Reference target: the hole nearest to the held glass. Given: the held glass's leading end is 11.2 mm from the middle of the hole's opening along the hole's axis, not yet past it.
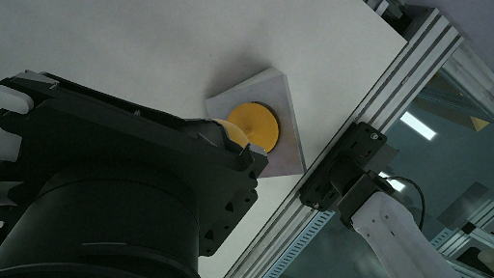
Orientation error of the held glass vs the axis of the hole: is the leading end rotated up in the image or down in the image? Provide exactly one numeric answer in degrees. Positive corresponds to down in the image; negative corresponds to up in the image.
-9

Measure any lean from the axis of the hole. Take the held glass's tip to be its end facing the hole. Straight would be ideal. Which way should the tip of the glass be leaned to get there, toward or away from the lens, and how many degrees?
Toward the lens, 7°
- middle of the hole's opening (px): (255, 129)
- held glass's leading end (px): (251, 130)
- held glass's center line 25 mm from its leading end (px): (245, 134)
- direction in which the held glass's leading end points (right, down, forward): [0.35, -0.27, 0.90]
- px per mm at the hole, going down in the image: 0.7
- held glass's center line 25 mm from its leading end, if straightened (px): (242, 132)
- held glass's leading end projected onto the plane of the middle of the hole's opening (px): (255, 129)
